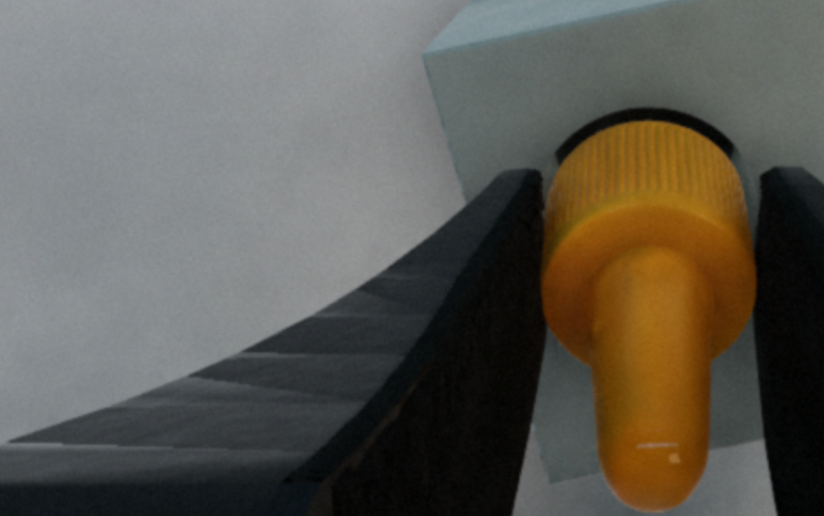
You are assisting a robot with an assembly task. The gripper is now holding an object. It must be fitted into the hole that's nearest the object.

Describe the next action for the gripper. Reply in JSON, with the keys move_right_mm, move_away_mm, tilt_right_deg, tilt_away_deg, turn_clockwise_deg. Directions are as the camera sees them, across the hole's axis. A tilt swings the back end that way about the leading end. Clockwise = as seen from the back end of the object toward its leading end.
{"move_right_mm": 0.1, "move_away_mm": 3.6, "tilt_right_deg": 0, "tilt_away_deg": -5, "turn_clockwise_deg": 0}
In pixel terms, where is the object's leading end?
(646, 205)
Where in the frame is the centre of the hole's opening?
(647, 211)
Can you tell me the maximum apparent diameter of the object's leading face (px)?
195
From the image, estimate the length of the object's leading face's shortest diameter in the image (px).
167
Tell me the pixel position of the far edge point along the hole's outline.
(650, 310)
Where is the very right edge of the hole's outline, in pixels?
(757, 207)
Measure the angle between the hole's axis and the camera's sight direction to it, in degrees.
31
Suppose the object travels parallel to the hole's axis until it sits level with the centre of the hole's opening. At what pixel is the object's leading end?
(646, 192)
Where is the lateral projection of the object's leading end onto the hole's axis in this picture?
(647, 226)
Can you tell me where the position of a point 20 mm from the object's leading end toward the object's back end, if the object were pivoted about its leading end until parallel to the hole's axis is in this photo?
(648, 286)
